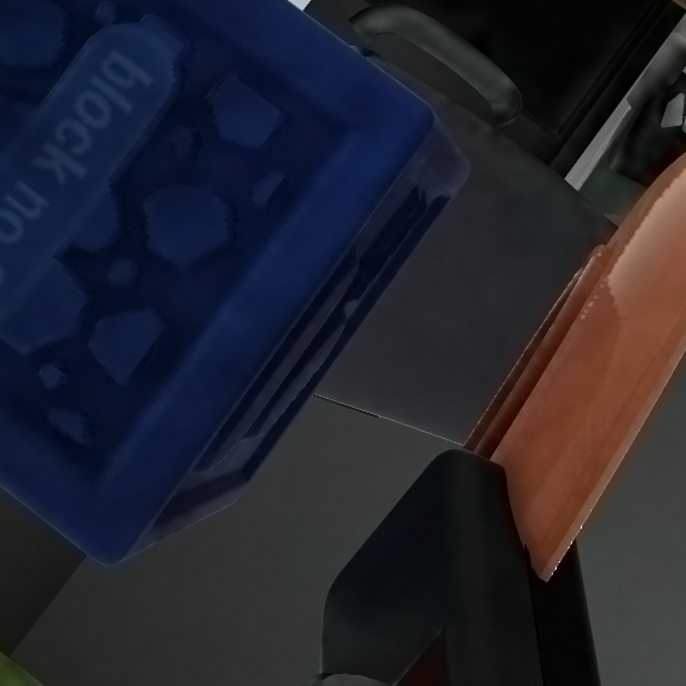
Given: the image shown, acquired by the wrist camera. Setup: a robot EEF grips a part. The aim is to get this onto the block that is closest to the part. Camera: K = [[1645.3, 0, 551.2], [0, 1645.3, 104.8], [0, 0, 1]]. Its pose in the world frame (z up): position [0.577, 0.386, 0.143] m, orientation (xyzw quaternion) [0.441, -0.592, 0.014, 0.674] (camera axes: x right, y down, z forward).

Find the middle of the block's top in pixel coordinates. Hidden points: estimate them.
(322, 341)
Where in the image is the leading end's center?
(469, 446)
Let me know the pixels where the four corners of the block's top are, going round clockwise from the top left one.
(443, 120), (479, 168), (230, 510), (106, 579)
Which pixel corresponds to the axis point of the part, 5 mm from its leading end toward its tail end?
(508, 471)
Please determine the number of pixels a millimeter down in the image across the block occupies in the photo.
9.2
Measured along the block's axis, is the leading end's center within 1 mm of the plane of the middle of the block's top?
No
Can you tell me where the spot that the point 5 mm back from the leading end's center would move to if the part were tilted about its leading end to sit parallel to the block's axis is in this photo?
(506, 474)
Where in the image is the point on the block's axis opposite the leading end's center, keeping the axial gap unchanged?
(467, 448)
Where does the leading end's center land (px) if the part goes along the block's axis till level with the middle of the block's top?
(321, 336)
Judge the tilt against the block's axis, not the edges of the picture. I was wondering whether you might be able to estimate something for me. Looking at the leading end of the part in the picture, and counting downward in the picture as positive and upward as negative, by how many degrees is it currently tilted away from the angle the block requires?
+3°
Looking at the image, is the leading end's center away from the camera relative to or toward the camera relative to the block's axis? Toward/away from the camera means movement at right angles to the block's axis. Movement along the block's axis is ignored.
Toward
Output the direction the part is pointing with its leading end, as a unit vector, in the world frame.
[0.00, 0.07, -1.00]
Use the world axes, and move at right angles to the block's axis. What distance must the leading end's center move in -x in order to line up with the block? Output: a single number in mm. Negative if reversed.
+3.5
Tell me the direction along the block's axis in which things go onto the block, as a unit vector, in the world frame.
[0.00, 0.00, -1.00]
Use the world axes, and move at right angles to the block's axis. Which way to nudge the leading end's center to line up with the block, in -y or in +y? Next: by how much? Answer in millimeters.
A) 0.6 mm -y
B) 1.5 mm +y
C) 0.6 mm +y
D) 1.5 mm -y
D
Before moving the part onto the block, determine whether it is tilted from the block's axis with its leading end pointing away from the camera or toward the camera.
Toward
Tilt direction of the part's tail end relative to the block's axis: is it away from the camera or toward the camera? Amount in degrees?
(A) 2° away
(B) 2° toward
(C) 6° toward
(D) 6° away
A
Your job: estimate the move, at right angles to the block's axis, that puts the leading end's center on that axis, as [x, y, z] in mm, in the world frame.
[-3.5, -1.5, 0.0]
